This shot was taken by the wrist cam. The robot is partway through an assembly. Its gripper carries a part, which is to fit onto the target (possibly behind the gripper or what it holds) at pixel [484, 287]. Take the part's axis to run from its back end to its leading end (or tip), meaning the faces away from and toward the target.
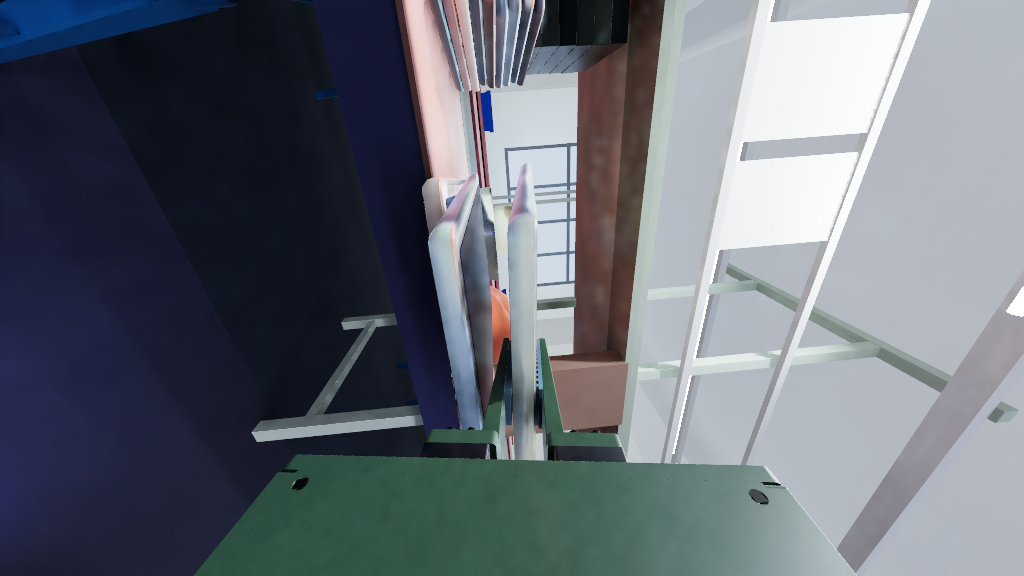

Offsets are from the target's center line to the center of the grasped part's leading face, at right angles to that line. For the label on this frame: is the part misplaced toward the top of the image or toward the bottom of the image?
Top
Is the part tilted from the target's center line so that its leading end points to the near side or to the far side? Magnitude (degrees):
5° to the far side
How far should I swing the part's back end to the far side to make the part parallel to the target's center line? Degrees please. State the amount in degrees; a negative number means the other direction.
5
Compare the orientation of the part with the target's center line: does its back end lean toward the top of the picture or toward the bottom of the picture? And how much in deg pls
5° down
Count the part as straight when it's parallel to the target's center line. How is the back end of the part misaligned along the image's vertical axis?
Tilted down
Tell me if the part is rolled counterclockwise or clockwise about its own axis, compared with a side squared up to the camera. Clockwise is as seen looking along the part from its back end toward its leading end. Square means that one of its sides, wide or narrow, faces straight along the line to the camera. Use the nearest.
Counterclockwise
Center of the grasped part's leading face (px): (519, 282)
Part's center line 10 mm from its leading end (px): (530, 282)
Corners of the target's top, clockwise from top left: (477, 171), (492, 302), (496, 514), (453, 230)
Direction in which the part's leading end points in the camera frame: [-1.00, 0.00, 0.05]
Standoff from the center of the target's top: 33.1 mm
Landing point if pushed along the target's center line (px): (483, 285)
